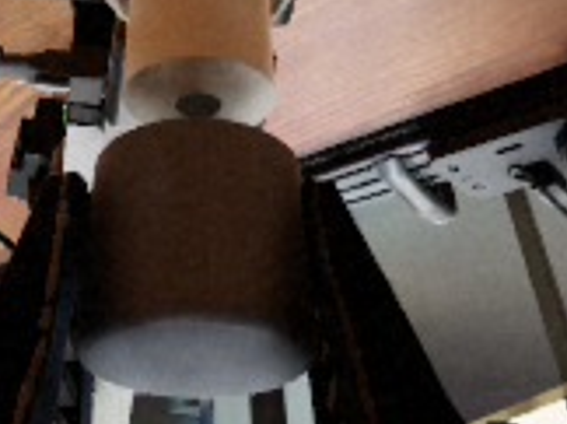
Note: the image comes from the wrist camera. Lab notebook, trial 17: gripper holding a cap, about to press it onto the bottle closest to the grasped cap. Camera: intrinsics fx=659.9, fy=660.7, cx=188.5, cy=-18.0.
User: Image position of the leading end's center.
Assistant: [197, 177]

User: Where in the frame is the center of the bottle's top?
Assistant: [198, 105]

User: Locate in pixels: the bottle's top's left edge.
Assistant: [121, 104]

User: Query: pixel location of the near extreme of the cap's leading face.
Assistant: [197, 117]

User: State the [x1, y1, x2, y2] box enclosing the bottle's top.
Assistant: [122, 61, 275, 142]

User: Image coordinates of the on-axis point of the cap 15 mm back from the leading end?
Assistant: [196, 274]

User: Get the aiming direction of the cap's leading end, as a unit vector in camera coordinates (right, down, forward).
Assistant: [0.01, -0.69, 0.73]

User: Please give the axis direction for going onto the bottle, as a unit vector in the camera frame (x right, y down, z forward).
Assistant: [0.02, -0.75, 0.66]

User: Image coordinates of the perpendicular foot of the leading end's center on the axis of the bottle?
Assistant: [198, 179]

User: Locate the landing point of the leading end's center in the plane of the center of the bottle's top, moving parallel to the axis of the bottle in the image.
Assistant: [197, 103]

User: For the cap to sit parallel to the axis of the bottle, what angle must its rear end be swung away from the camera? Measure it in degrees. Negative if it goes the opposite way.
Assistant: +5

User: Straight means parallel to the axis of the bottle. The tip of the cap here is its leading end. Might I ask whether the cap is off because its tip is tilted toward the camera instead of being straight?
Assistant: No
